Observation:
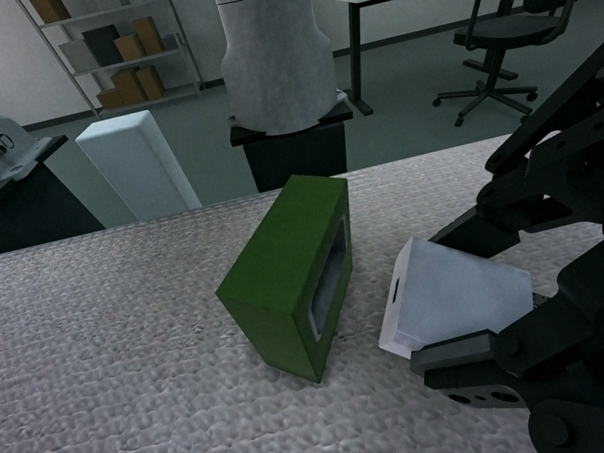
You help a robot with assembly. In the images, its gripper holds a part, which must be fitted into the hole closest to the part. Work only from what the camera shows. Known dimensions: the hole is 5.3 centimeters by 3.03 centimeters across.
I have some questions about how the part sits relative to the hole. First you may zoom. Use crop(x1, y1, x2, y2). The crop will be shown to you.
crop(234, 83, 604, 453)
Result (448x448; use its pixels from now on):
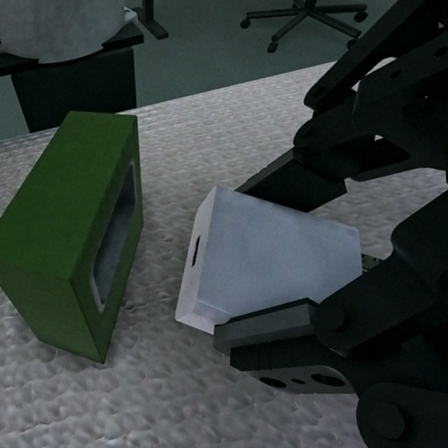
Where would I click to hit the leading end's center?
(195, 251)
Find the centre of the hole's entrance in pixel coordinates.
(118, 230)
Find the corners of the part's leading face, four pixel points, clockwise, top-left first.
(217, 181), (194, 310), (173, 321), (196, 210)
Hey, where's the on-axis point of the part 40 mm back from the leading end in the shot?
(307, 289)
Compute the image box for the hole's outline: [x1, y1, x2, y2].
[91, 159, 135, 309]
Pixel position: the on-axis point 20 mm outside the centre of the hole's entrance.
(168, 240)
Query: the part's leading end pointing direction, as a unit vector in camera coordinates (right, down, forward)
[-0.94, -0.30, 0.19]
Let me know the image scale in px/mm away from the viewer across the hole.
0.6
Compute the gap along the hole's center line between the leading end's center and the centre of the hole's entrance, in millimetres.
30.1 mm
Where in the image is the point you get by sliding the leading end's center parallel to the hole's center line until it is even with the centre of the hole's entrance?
(119, 235)
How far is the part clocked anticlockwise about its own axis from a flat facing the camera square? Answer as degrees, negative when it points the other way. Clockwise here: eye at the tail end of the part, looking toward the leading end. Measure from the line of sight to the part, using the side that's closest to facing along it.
-23.4
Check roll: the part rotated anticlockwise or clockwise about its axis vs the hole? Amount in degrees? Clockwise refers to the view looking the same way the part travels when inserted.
anticlockwise, 10.2 deg
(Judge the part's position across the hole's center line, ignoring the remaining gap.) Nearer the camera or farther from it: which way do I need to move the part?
Nearer the camera.
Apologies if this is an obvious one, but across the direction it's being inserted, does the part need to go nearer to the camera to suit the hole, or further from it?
nearer
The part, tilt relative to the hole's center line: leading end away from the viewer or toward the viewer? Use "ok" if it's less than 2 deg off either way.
toward
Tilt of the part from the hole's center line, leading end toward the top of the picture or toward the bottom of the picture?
up
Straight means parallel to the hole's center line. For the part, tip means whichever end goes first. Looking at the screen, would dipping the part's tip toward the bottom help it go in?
Yes
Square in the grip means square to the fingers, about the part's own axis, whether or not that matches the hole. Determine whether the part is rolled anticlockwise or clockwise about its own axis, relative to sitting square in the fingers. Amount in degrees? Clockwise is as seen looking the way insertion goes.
anticlockwise, 10.4 deg
